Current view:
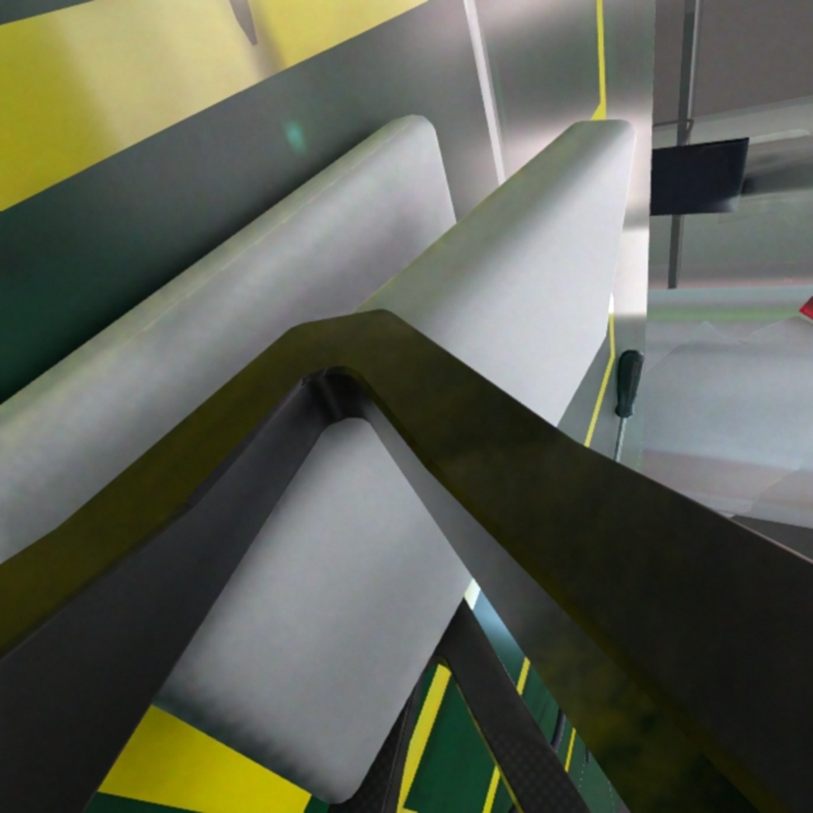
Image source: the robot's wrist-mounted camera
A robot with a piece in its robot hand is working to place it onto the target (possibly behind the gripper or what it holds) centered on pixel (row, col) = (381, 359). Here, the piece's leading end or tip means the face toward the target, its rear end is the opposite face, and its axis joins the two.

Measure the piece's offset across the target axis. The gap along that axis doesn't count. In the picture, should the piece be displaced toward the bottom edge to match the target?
Yes

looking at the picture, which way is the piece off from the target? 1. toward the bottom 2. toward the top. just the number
2

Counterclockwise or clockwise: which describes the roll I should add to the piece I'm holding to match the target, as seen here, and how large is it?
Counterclockwise, 3°.

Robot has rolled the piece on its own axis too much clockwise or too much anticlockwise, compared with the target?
clockwise

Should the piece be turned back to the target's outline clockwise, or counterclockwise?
counterclockwise

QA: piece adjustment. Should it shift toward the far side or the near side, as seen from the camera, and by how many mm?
Near side, 3 mm

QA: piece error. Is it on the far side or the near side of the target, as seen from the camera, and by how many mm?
Far side, 3 mm

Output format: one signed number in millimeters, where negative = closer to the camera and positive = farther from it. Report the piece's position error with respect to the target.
3

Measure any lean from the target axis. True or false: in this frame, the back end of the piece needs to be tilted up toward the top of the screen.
True

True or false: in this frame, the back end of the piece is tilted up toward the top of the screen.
False
